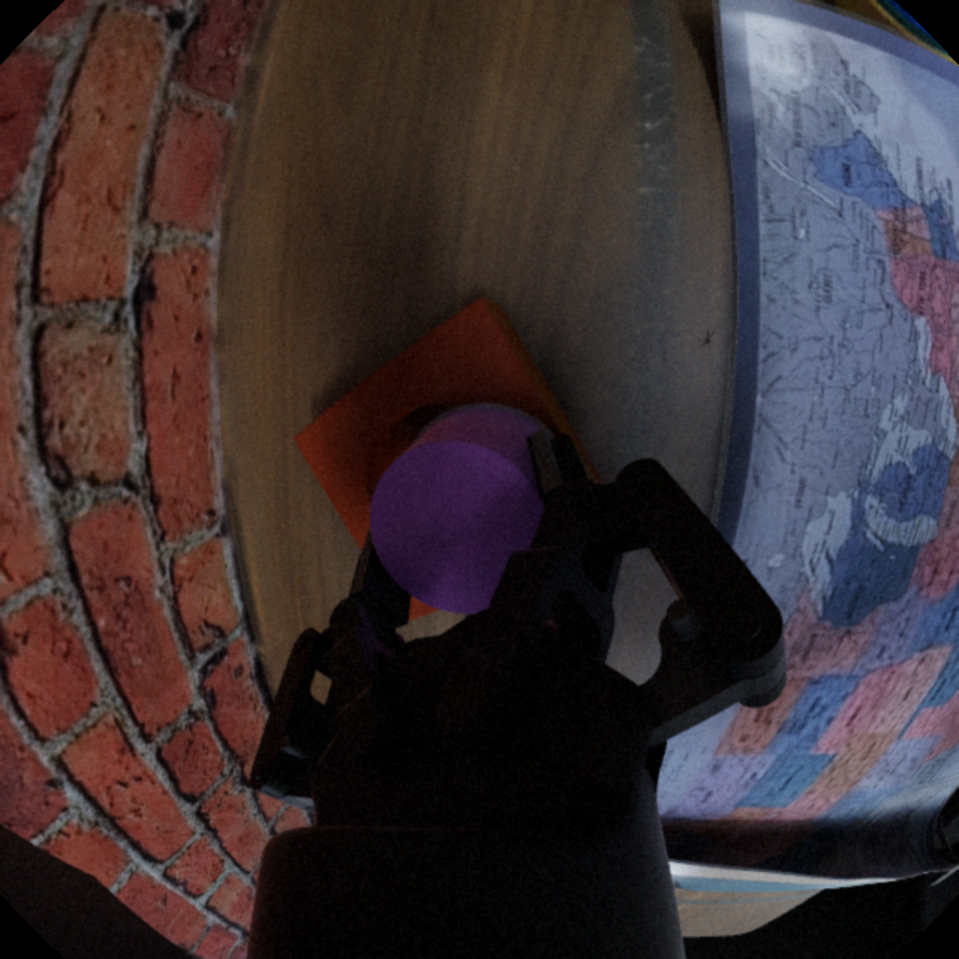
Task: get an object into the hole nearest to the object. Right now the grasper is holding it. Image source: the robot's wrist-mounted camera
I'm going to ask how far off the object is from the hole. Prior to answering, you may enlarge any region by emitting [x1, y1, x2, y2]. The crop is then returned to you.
[270, 240, 730, 700]
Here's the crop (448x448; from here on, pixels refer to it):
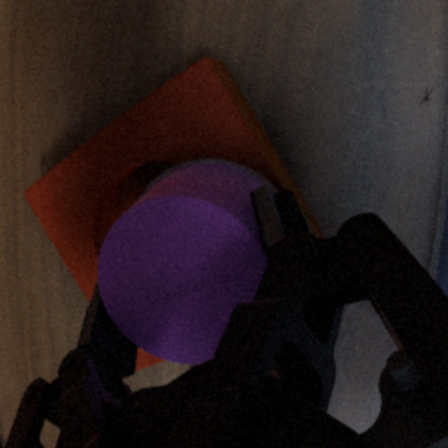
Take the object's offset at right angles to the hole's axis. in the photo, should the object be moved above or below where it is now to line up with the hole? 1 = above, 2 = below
2
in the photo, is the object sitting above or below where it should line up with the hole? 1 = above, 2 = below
1
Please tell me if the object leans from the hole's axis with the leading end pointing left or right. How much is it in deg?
left, 4.2°
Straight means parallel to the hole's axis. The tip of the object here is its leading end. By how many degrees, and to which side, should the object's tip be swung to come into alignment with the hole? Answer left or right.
4.2 degrees, right
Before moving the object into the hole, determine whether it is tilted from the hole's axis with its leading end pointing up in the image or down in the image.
down
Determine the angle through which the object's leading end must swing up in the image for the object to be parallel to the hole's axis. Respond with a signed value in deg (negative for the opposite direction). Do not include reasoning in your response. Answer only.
4.4
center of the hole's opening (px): (164, 242)
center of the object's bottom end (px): (211, 244)
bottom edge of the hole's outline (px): (167, 315)
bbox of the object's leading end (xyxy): [131, 158, 297, 322]
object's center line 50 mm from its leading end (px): (181, 283)
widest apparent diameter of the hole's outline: 164 px
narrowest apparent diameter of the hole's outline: 143 px
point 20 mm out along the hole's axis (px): (147, 258)
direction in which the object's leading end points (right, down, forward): [0.21, -0.24, 0.95]
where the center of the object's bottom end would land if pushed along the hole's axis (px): (214, 240)
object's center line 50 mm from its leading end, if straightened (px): (171, 292)
